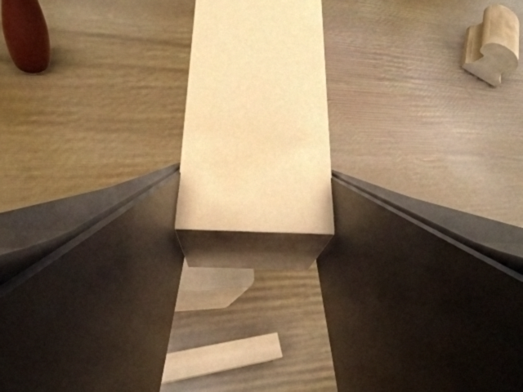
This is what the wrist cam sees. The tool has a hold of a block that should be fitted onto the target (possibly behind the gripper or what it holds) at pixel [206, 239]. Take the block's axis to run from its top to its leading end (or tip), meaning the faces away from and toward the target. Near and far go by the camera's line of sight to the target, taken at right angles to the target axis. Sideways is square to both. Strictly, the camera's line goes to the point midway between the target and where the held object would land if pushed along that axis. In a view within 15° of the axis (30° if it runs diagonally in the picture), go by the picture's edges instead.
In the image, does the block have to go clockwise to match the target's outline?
No.
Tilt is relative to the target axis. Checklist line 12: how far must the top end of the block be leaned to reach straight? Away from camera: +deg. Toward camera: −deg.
10°
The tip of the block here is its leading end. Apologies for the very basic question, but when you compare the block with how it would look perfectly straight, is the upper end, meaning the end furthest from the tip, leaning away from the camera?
No
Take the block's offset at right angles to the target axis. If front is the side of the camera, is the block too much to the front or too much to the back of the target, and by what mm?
Too much to the back, 16 mm.
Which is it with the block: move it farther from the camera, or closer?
Move it closer to the camera, 16 mm.
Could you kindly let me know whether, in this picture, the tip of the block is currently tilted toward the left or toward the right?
The tip is tilted toward the right.
